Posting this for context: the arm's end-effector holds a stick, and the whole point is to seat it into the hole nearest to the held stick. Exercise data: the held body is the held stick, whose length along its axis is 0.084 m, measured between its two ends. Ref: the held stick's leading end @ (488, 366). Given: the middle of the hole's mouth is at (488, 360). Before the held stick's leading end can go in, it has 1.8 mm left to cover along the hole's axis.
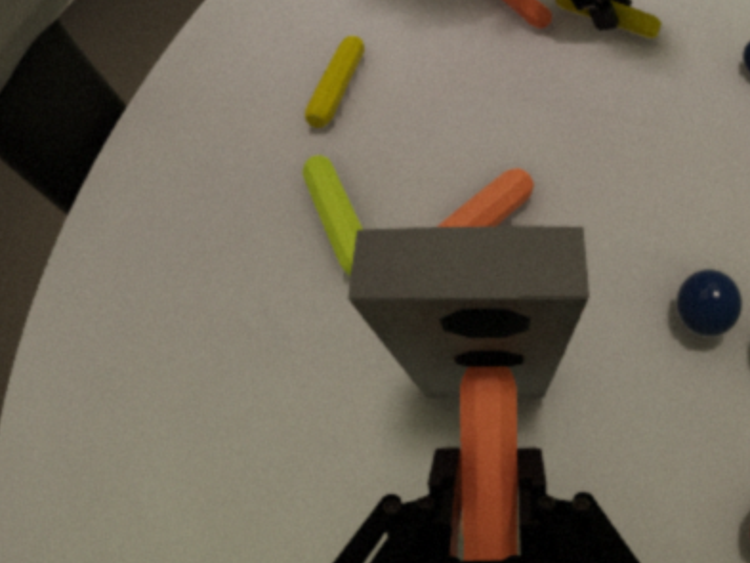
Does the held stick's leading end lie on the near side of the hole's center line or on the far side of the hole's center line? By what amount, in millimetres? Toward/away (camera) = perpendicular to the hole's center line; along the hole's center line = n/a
Can't tell exactly from this view: probably between 3 mm to the near side and 8 mm to the far side. A closer look or another angle would help.
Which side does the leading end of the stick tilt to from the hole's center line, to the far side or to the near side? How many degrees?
14° to the near side
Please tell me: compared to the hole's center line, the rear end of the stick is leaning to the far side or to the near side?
Far side
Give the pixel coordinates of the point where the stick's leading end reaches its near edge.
(488, 366)
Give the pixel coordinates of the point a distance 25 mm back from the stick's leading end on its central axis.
(489, 440)
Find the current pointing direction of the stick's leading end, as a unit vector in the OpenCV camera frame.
[-0.01, -1.00, 0.09]
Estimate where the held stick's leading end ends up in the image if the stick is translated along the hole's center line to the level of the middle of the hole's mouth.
(488, 361)
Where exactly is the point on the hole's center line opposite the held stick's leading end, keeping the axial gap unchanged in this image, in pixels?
(488, 365)
